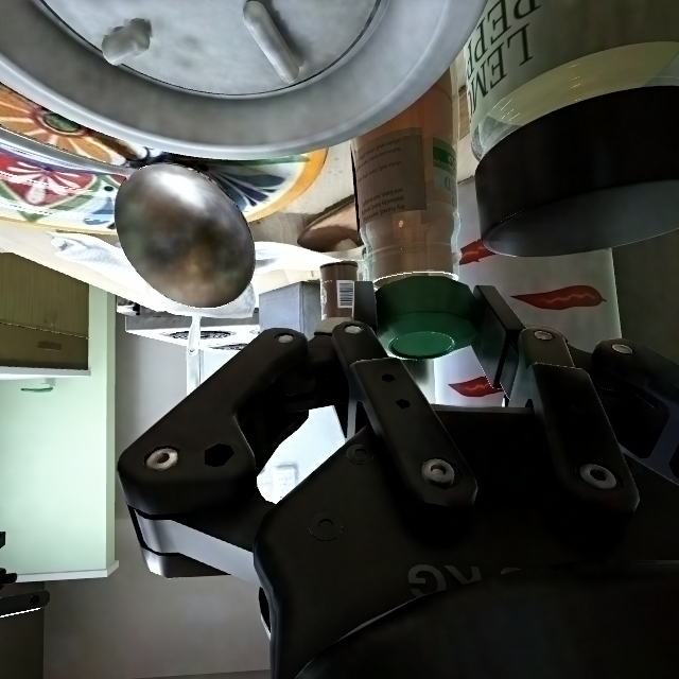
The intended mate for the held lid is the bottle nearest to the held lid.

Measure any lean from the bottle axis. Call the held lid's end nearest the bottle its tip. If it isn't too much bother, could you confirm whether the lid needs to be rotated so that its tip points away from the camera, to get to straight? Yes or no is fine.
No

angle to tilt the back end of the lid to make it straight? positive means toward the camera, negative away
-21°

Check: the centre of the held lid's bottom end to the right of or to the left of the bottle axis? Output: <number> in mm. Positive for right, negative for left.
1.8

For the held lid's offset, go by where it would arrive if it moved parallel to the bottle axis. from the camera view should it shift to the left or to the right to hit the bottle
to the left
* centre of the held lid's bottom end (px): (419, 305)
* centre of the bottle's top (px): (413, 282)
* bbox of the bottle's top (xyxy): [368, 271, 460, 291]
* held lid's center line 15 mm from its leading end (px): (421, 340)
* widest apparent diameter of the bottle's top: 92 px
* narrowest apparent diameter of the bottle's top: 20 px
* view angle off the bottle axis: 78°
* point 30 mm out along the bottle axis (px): (418, 360)
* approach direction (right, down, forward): [-0.05, -0.99, 0.09]
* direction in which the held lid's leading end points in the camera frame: [0.03, -0.90, 0.44]
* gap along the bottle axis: 9.1 mm
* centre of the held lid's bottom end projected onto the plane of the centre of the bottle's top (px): (418, 282)
